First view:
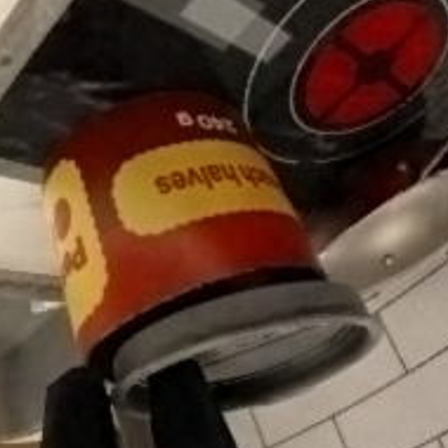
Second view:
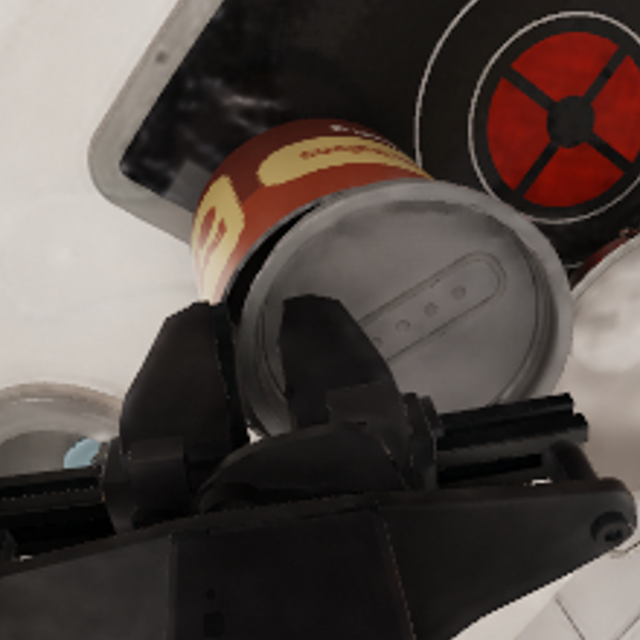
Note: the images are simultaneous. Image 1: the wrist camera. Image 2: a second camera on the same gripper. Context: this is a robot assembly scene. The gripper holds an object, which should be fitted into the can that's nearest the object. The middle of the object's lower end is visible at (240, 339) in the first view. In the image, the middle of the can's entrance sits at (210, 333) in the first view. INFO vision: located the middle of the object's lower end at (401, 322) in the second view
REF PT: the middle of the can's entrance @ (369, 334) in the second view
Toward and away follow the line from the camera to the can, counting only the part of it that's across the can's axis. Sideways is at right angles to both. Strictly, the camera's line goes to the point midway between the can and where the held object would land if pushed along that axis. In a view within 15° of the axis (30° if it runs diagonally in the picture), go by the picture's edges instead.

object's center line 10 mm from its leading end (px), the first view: (250, 377)
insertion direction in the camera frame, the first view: [-0.28, -0.73, 0.62]
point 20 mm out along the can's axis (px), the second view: (398, 383)
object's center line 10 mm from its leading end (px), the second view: (411, 347)
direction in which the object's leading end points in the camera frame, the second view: [-0.17, -0.46, 0.87]
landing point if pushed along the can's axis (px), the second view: (393, 311)
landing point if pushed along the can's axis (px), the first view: (232, 320)

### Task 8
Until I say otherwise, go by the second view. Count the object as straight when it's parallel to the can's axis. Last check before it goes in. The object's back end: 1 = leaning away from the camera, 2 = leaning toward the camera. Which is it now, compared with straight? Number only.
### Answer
2

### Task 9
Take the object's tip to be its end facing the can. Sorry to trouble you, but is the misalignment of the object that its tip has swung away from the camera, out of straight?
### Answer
Yes

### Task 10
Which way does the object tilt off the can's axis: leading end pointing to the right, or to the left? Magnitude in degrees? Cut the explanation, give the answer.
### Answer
right, 6 degrees

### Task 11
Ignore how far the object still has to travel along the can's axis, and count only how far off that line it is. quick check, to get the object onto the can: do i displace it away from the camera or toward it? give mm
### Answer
away from the camera, 1.7 mm

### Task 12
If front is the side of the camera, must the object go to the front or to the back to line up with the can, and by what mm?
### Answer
To the back, 1.7 mm.
